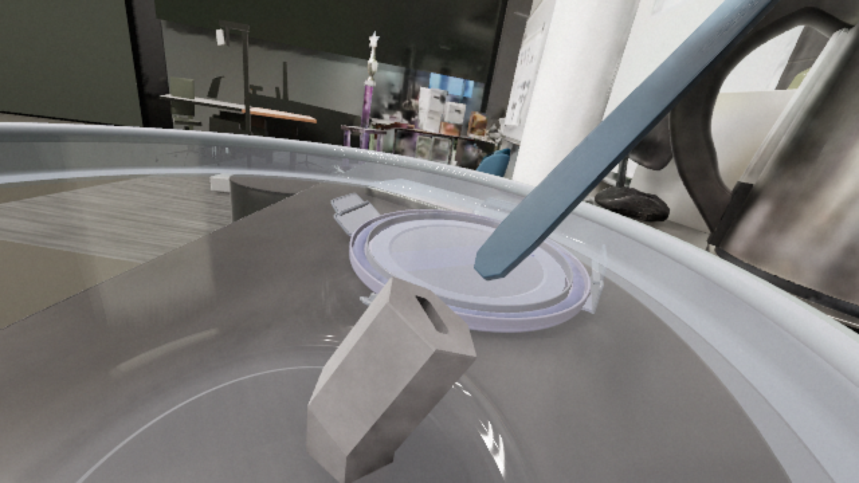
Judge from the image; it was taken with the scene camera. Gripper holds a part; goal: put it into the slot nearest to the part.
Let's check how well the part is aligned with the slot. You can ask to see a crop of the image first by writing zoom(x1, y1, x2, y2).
zoom(390, 100, 650, 360)
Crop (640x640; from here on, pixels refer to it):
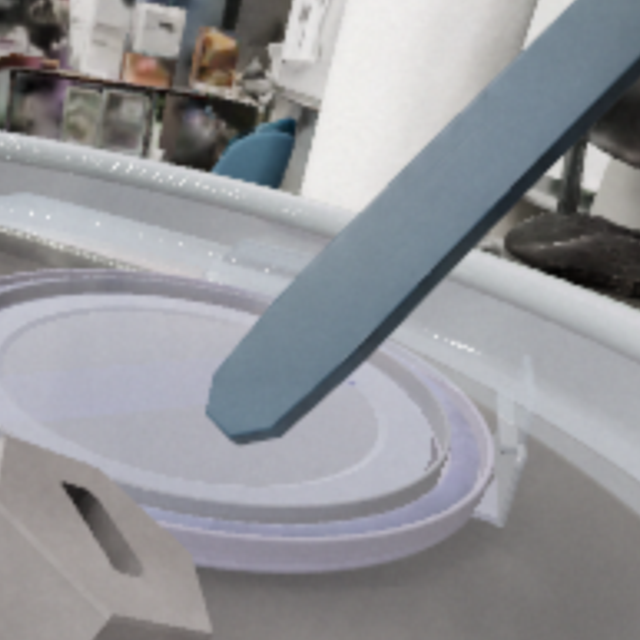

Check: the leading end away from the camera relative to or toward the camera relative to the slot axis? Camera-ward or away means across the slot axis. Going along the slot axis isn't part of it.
Away

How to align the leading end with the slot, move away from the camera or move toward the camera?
Toward

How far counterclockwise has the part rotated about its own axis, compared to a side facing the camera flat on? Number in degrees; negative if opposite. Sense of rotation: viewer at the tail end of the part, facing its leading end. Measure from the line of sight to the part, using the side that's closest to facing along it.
-34

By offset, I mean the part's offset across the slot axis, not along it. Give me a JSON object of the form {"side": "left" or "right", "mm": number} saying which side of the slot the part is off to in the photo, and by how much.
{"side": "right", "mm": 2.7}

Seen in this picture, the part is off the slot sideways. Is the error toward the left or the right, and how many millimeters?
Toward the right, 2.7 mm

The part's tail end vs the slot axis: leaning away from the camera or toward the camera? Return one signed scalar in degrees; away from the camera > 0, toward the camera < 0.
8
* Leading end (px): (221, 430)
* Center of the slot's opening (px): (103, 528)
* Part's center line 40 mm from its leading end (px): (530, 118)
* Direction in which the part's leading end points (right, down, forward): [-0.69, 0.72, 0.09]
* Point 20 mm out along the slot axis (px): (233, 368)
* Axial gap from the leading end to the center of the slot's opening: 14.2 mm
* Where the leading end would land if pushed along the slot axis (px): (131, 539)
